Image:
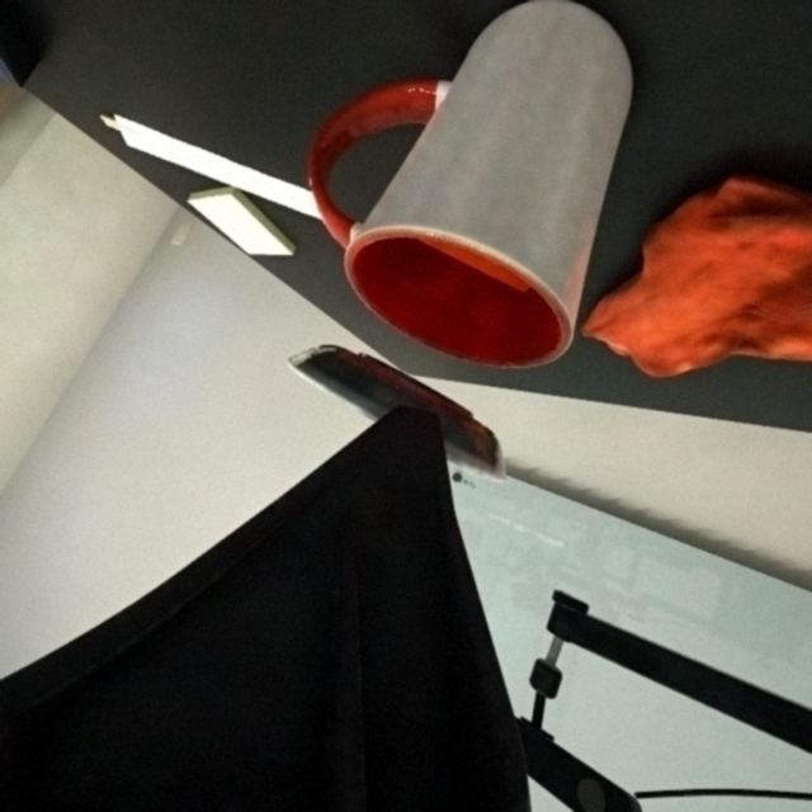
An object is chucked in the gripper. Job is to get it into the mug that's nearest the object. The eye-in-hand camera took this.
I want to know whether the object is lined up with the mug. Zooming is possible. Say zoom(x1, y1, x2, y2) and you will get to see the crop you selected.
zoom(210, 40, 680, 510)
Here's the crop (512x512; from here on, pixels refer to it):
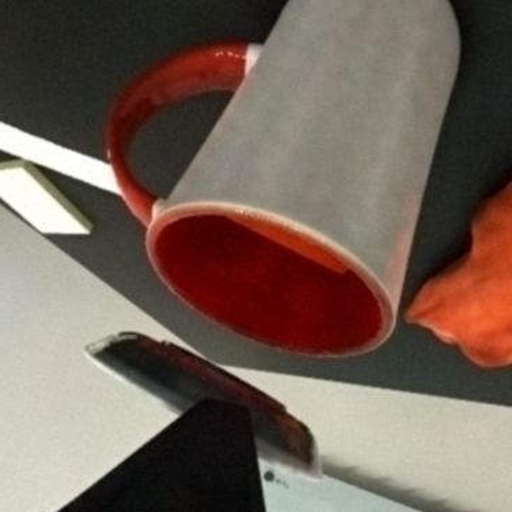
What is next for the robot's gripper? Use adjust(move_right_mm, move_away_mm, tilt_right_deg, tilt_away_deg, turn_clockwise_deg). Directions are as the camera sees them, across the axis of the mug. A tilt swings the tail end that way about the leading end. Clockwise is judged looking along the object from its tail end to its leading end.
adjust(1.5, 4.2, 6, -12, 0)
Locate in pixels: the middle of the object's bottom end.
[225, 374]
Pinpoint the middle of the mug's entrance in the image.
[261, 299]
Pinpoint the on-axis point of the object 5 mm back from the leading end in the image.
[217, 387]
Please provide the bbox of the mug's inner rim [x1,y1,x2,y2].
[154, 217, 382, 354]
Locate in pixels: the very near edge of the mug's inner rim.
[289, 233]
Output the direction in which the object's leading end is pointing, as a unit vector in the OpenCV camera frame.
[0.48, -0.87, -0.02]
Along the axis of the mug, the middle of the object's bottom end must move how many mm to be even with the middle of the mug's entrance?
31.6 mm
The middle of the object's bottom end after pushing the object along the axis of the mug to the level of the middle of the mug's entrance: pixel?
[259, 292]
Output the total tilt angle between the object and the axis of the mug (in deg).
13.1 degrees
